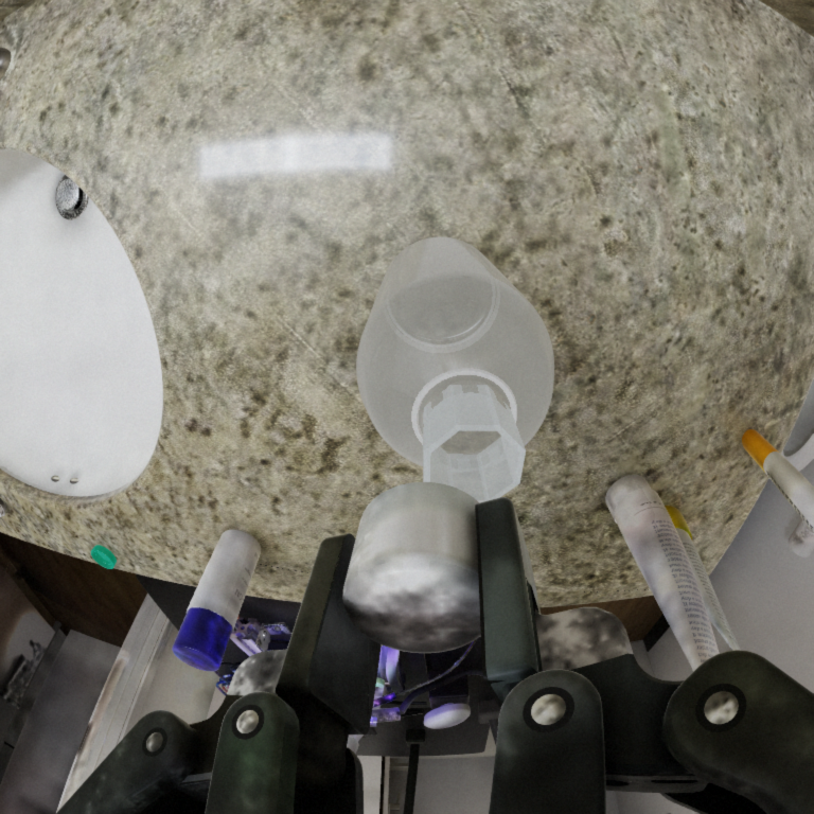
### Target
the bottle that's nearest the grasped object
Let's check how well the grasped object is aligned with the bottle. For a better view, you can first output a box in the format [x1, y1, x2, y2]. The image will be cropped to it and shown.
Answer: [290, 330, 590, 630]
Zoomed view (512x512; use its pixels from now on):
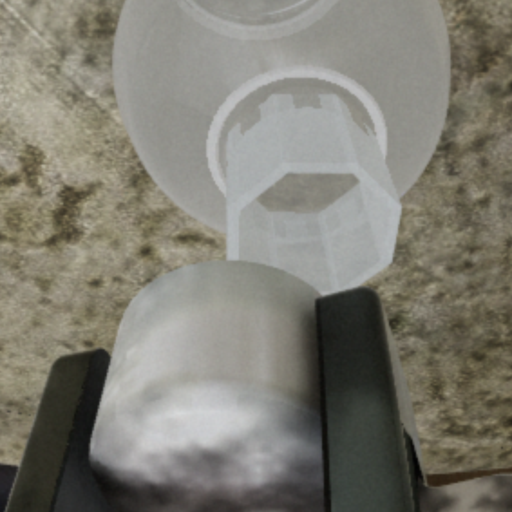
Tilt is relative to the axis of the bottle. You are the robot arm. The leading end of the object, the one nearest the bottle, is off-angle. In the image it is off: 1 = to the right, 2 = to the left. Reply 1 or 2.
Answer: 1
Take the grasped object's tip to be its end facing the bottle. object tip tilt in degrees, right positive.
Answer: 3
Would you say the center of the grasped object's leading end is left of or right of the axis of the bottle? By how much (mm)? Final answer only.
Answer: Left, 11.9 mm
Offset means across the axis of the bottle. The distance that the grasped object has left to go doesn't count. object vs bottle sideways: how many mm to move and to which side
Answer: 11.9 mm, right
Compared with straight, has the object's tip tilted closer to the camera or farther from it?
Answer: Farther from the camera.
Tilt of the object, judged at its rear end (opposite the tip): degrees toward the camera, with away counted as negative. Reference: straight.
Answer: 4°
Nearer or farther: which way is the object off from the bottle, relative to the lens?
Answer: Farther
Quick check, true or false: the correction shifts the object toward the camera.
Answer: True
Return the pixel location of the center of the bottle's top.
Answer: (313, 236)
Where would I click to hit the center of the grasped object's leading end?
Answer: (230, 351)
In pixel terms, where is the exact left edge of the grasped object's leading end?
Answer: (119, 355)
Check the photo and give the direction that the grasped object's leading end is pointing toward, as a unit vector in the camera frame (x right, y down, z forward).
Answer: [0.07, -0.43, 0.90]
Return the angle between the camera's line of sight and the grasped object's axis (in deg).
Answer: 43°
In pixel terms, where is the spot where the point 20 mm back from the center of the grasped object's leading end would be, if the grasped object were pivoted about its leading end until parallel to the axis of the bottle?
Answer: (233, 484)
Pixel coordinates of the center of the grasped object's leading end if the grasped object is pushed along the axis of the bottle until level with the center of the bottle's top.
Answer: (229, 305)
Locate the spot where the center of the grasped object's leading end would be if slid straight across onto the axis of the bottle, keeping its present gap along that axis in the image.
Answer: (322, 282)
